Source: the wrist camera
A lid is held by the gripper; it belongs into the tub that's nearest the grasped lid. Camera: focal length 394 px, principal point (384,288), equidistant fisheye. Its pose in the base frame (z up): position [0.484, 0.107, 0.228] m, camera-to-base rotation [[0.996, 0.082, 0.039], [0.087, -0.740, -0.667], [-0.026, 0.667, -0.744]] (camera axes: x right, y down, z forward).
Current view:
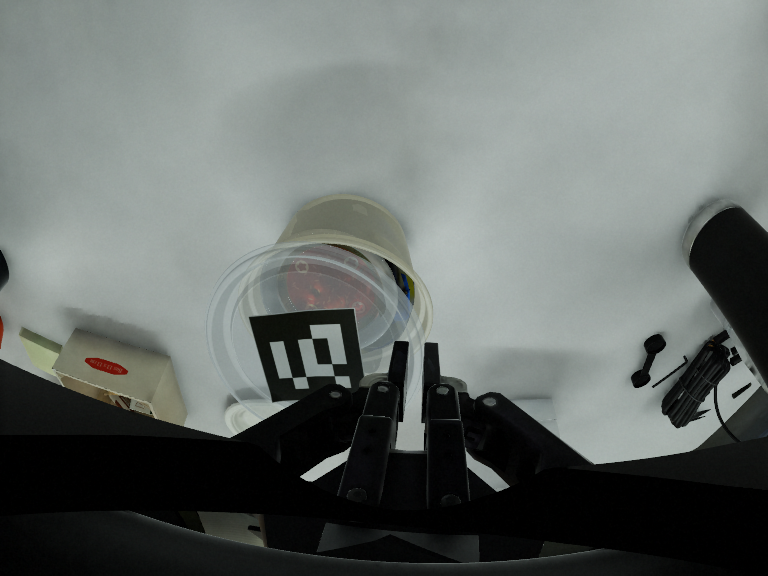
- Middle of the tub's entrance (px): (333,321)
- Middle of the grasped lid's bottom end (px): (311,348)
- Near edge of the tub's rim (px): (348,246)
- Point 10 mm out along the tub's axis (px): (331,334)
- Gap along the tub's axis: 23.7 mm
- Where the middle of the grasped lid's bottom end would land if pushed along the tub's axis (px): (318,316)
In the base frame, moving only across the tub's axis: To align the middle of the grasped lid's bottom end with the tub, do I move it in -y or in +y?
-y
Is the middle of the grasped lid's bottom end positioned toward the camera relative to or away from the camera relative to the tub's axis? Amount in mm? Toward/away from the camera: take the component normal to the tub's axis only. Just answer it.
Toward, 1.8 mm
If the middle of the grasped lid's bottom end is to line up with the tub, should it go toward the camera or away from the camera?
Away
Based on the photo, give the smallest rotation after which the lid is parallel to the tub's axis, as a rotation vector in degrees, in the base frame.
[18, 5, 0]
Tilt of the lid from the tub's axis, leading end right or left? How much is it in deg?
Right, 8 degrees
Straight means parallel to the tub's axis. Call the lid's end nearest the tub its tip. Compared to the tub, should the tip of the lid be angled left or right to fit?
Left.
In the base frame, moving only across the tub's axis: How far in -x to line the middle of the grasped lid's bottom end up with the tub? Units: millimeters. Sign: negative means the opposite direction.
-8.7
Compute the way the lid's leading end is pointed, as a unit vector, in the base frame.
[0.09, -0.32, -0.94]
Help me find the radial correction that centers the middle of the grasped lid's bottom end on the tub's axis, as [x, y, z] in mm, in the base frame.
[8.7, -3.0, 0.0]
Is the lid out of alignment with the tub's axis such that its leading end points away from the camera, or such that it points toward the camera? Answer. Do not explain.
Away
